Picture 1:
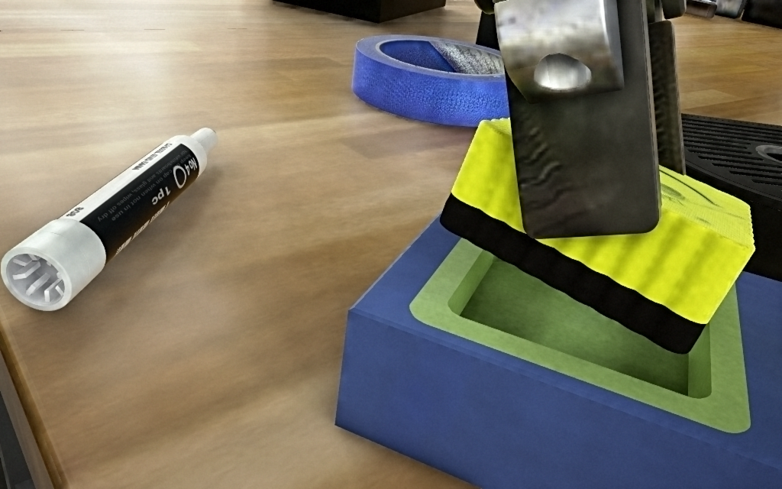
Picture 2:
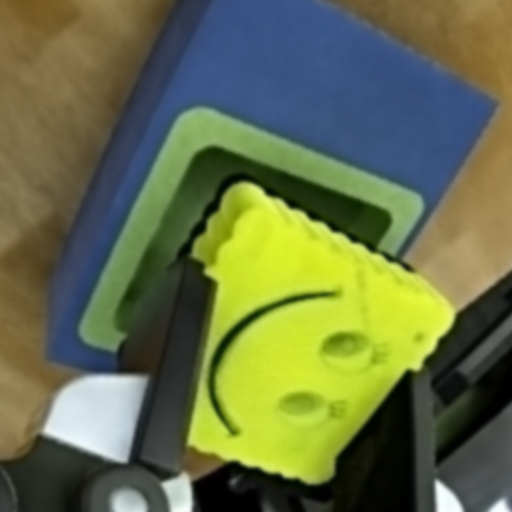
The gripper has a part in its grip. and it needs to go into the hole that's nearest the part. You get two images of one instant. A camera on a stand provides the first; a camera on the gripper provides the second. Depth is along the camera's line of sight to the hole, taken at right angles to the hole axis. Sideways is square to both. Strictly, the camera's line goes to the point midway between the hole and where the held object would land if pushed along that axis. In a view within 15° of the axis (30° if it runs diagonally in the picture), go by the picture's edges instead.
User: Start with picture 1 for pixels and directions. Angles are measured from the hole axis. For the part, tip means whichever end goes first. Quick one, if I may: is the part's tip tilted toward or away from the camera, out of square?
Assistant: Toward

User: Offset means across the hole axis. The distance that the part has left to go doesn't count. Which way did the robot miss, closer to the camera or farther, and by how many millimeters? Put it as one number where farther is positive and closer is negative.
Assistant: -3.0 mm

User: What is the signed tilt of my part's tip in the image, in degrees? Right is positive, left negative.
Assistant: -9°

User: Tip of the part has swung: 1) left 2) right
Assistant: 1

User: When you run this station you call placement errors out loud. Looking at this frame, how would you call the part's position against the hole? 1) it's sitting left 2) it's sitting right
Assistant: 1
